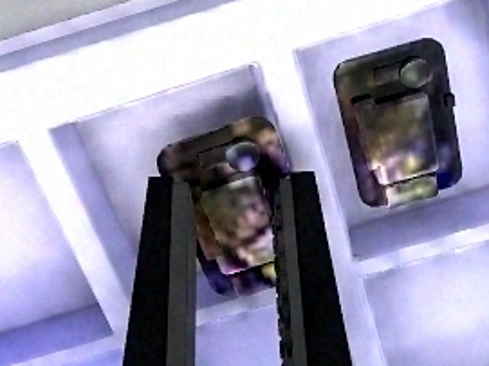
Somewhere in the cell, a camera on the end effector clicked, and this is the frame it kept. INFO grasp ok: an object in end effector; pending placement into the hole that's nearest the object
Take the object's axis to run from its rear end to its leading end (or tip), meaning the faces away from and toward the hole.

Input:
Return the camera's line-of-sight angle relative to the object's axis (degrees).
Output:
29°
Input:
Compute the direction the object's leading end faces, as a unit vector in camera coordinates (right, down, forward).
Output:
[-0.04, -0.34, 0.94]
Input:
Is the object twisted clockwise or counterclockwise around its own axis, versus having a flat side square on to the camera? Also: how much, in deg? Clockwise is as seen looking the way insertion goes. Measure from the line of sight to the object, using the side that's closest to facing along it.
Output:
counterclockwise, 14°
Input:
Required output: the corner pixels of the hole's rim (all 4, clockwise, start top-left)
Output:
x=46, y=129, x=259, y=60, x=325, y=271, x=140, y=327
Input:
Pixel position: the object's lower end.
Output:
x=240, y=208
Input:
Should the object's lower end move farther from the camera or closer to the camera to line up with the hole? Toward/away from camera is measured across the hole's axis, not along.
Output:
farther
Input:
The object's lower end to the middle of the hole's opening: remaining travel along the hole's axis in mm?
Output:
4.0 mm
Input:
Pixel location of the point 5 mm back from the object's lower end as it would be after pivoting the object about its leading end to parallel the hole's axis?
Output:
x=242, y=220
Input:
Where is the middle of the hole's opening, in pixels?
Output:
x=194, y=205
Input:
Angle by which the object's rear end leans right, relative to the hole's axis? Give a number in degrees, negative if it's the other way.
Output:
-1
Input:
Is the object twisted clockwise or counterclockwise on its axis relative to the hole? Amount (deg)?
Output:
counterclockwise, 2°
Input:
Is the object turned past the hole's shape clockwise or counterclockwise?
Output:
counterclockwise
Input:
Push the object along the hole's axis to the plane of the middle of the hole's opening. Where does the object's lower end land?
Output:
x=239, y=199
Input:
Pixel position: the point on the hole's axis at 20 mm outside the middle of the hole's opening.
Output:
x=193, y=256
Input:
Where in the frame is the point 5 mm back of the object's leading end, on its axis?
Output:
x=241, y=220
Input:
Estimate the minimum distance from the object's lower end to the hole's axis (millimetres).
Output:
10.2 mm
